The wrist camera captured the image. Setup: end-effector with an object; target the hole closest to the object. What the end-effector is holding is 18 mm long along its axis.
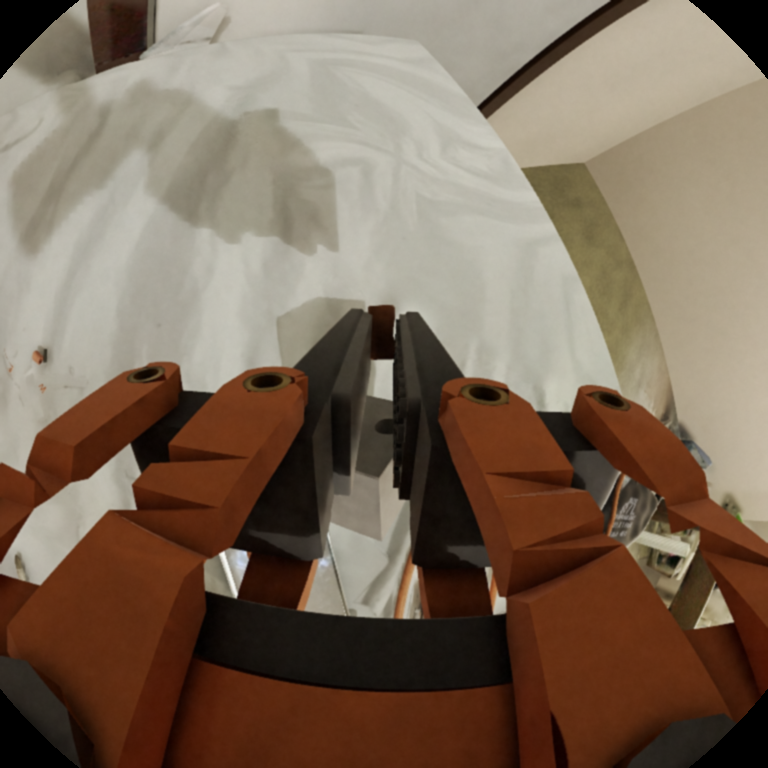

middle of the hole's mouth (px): (389, 426)

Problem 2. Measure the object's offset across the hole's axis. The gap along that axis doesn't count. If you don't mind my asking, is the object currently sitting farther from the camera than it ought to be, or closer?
closer

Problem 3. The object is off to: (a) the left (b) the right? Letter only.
a
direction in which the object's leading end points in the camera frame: [0.03, 0.98, 0.21]
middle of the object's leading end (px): (383, 360)
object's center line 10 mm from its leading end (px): (382, 329)

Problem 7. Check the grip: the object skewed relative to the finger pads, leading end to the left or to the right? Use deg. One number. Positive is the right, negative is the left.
5

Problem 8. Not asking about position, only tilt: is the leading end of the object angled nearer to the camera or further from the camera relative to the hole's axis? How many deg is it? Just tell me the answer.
nearer, 15°

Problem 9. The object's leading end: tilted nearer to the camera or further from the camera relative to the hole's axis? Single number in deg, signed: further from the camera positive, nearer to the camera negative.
-15
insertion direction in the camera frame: [0.02, 0.89, 0.46]
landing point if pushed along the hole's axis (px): (385, 440)
